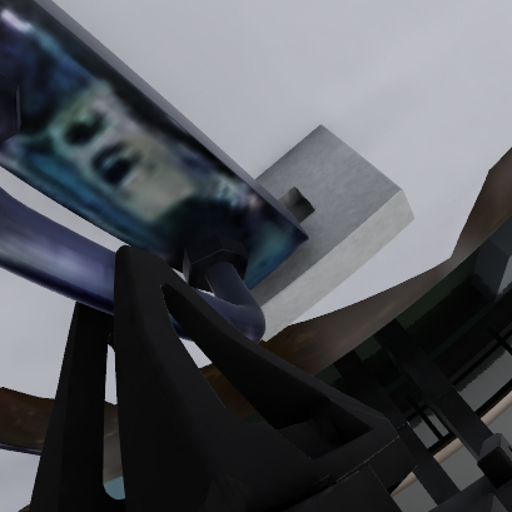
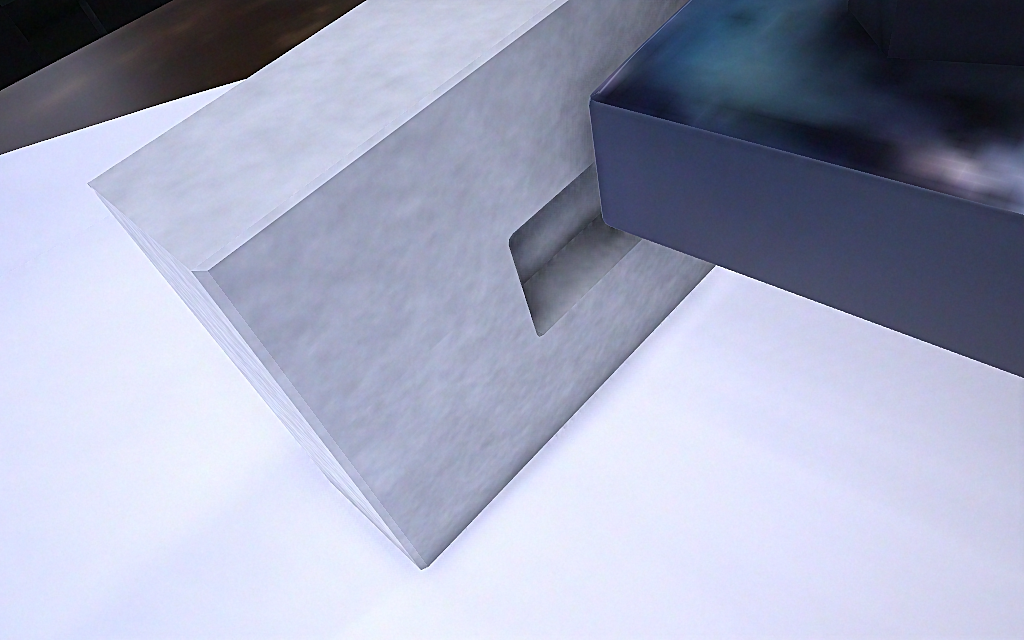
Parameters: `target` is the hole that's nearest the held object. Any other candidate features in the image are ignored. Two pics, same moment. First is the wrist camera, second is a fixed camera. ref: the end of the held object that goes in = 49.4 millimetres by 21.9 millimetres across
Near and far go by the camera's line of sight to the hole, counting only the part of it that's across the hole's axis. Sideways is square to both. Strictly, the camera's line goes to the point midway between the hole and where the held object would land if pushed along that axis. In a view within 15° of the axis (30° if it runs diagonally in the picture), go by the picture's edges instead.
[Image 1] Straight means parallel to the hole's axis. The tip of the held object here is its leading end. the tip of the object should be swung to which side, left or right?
left

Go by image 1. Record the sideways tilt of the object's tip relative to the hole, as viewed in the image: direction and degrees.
Right, 7°

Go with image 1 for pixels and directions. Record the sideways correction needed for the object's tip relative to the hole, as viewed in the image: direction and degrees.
Left, 7°

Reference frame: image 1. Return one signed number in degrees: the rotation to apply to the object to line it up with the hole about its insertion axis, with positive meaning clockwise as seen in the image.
-3

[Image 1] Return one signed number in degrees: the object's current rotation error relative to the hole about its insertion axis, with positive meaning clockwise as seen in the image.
3

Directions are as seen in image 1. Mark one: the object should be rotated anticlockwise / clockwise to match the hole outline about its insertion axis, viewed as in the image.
anticlockwise

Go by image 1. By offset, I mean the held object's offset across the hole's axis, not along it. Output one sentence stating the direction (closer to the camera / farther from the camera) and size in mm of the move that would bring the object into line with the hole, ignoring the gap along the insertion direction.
Move it 18.2 mm farther from the camera.
